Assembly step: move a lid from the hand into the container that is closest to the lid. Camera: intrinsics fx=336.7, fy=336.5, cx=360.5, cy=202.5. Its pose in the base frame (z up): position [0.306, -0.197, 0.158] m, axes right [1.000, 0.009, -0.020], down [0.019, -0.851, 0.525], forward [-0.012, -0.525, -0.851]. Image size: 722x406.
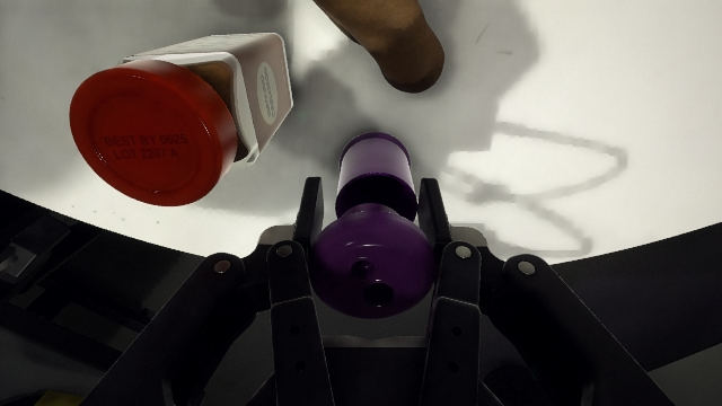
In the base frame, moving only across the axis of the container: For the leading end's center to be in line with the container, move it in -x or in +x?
+x
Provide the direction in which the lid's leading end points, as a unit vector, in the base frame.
[-0.02, 0.00, -1.00]
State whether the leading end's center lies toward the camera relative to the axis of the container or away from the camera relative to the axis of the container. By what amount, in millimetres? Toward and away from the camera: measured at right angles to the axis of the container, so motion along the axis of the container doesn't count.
Toward, 10 mm
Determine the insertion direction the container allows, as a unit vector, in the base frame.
[0.00, 0.00, -1.00]
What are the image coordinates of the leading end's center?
(370, 232)
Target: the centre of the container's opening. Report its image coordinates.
(376, 209)
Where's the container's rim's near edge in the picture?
(375, 175)
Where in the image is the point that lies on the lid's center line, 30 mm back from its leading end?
(372, 284)
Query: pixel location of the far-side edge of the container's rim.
(376, 239)
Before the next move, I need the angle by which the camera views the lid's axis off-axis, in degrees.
36.9°
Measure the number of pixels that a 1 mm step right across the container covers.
1.9
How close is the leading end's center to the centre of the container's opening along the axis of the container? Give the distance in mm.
33 mm
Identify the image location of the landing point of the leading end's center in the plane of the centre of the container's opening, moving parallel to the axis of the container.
(370, 193)
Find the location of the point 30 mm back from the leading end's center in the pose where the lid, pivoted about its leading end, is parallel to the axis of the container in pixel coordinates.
(370, 284)
